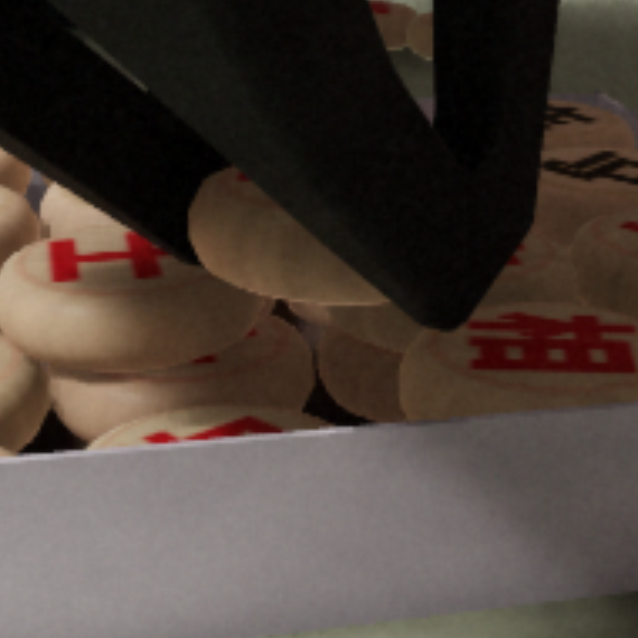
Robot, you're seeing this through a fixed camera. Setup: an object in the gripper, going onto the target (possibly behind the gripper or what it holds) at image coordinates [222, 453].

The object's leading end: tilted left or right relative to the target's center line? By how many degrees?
1° left
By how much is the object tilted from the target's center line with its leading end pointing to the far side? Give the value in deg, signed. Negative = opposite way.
-1
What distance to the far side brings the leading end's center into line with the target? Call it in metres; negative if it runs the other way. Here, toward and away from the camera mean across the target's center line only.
-0.010
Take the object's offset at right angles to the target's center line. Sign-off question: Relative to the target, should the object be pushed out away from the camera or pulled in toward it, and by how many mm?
In toward the camera, 10 mm
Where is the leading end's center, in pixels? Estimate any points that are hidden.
(342, 267)
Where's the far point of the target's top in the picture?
(226, 395)
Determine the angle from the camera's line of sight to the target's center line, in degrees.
65
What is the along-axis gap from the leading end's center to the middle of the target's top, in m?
0.013
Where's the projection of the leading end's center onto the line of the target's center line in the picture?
(217, 307)
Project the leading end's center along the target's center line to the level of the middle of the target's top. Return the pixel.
(342, 403)
